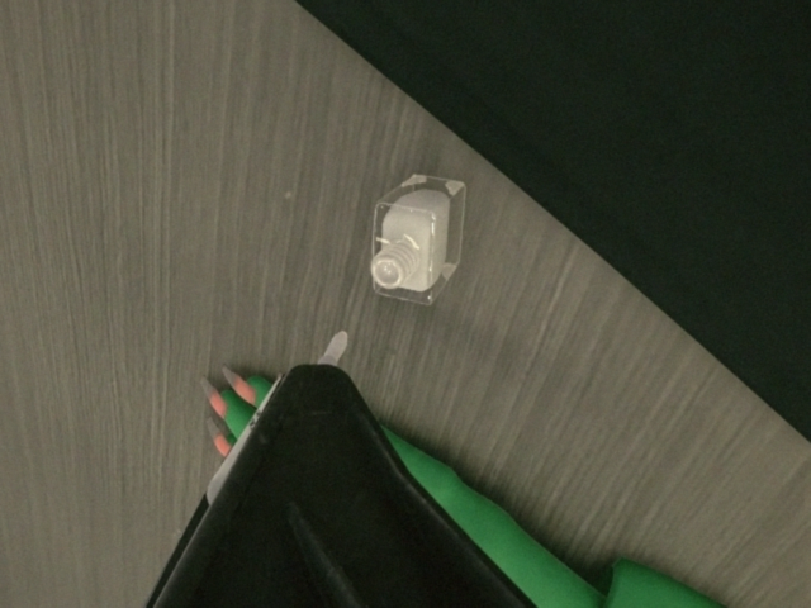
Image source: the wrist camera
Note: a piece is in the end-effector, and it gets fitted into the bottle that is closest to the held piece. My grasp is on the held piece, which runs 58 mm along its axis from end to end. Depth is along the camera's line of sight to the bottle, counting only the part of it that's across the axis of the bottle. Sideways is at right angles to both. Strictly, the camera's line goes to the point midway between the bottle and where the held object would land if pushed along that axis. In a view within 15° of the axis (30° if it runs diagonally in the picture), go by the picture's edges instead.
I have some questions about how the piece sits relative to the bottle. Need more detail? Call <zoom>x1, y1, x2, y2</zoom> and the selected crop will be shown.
<zoom>290, 240, 460, 410</zoom>
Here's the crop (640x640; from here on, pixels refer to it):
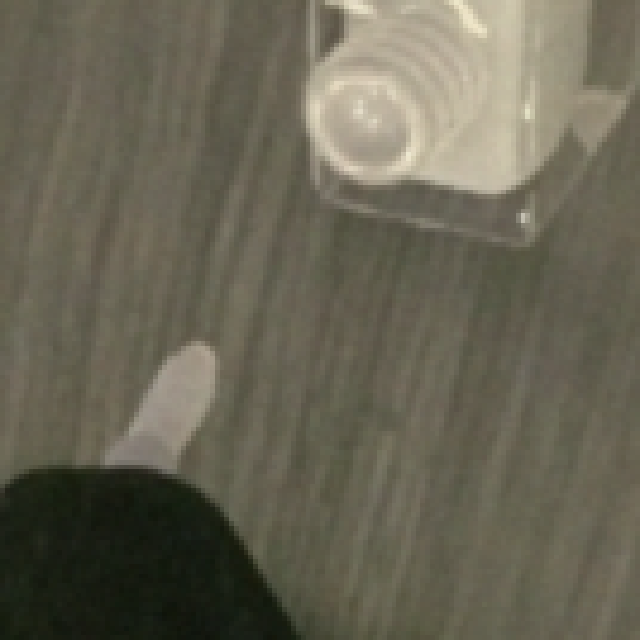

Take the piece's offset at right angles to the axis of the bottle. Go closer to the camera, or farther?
Closer.

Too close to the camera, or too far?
Too far.

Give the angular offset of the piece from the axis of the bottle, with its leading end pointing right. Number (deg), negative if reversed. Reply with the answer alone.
-8.1

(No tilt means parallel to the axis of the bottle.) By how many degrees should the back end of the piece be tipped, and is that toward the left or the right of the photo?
8.1°, toward the left.

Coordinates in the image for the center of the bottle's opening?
(363, 127)

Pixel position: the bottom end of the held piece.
(201, 358)

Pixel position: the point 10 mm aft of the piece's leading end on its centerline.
(154, 442)

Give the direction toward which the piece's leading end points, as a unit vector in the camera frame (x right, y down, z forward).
[0.22, -0.50, 0.84]

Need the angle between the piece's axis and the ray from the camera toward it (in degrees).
37.8

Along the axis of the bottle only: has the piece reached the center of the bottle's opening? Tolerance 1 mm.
no

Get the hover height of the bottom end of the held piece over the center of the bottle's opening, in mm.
31.3

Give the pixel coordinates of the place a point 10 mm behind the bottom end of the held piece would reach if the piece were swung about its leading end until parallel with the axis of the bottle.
(130, 434)

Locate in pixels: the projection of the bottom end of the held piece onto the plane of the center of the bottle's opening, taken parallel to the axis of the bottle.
(384, 160)

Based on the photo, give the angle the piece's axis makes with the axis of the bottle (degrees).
9.4
